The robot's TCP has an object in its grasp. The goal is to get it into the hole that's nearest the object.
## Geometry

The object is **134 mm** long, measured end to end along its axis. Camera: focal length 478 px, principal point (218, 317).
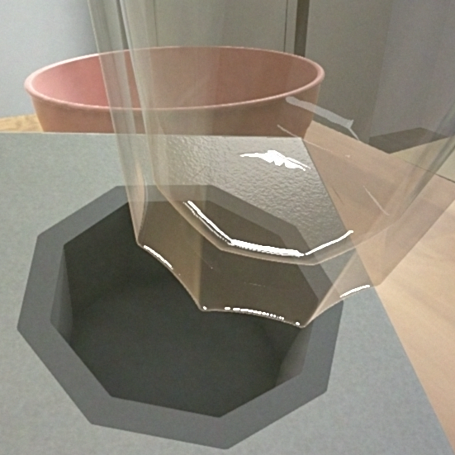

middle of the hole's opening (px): (190, 290)
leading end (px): (264, 214)
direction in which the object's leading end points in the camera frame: [-0.09, 0.46, 0.88]
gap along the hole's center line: 20.2 mm
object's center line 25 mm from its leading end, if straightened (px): (292, 133)
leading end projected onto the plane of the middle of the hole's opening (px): (247, 263)

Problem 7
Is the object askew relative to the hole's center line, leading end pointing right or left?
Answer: right

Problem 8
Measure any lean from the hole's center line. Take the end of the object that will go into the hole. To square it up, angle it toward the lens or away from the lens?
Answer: Toward the lens

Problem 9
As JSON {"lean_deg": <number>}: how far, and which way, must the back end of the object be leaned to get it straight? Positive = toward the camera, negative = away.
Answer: {"lean_deg": -8}

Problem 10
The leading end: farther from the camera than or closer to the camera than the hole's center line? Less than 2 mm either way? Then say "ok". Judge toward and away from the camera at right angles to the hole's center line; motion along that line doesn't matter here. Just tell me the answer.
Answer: farther

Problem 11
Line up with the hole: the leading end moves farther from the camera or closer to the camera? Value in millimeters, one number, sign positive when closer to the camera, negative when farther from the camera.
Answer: 16.2
